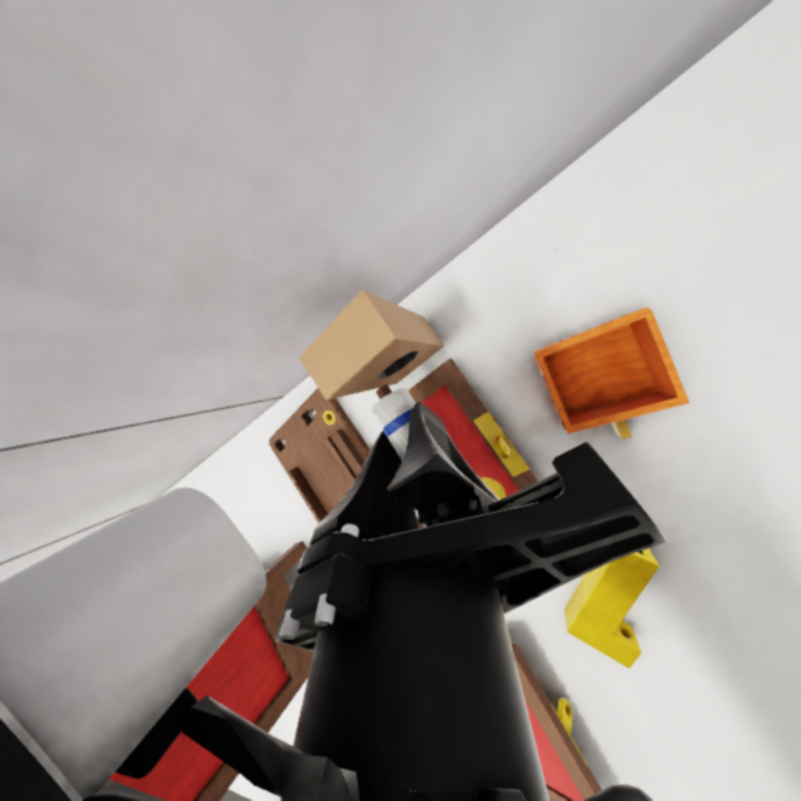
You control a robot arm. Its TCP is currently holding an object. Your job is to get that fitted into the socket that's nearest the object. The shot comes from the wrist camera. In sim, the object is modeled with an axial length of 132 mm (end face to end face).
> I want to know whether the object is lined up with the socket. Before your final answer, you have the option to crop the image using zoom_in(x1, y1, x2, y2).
zoom_in(300, 330, 430, 460)
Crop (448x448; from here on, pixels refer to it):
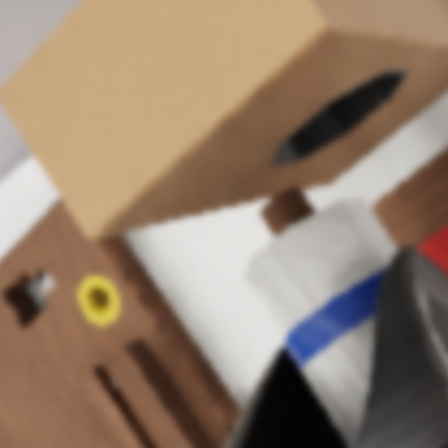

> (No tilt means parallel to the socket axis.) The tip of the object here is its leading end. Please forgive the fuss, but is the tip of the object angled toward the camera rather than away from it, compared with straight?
No

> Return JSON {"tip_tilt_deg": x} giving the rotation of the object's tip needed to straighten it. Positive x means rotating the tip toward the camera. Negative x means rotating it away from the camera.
{"tip_tilt_deg": 4}

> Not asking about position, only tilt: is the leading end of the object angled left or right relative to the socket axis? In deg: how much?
right, 1°

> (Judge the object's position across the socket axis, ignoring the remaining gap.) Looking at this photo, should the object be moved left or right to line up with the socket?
It should be moved right.

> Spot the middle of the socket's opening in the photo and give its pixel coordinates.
(339, 119)

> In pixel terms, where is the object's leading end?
(279, 200)

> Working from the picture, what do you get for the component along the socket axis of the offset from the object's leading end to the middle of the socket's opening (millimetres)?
6.3 mm

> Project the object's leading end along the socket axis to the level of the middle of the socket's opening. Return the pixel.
(260, 172)
